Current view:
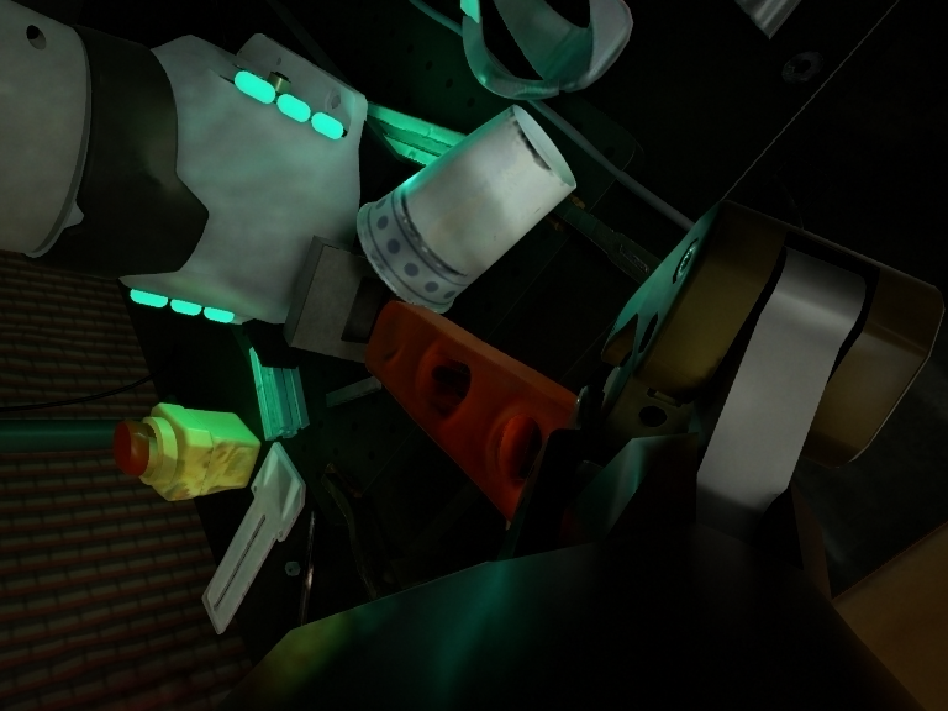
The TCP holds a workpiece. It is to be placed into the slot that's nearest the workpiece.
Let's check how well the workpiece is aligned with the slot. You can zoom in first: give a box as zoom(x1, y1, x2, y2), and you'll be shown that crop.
zoom(260, 180, 500, 420)
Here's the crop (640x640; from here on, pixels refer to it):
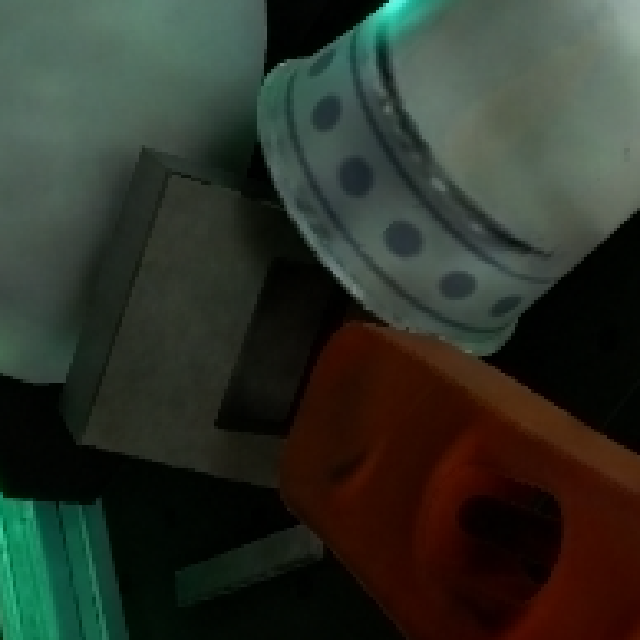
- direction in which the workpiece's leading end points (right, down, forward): [-0.49, -0.33, 0.80]
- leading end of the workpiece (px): [342, 405]
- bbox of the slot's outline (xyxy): [216, 259, 356, 437]

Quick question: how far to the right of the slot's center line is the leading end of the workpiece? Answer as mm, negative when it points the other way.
0
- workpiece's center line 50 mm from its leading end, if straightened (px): [437, 501]

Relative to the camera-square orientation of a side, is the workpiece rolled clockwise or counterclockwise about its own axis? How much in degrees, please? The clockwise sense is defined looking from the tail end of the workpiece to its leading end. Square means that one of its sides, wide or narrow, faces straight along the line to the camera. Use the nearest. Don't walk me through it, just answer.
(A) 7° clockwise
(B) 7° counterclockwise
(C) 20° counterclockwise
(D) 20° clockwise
C
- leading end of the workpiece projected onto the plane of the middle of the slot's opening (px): [286, 350]
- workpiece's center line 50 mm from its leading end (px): [457, 497]
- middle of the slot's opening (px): [286, 350]

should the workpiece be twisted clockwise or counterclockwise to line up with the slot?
counterclockwise

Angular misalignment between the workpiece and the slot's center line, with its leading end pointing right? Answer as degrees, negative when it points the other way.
-4
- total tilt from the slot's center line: 4°
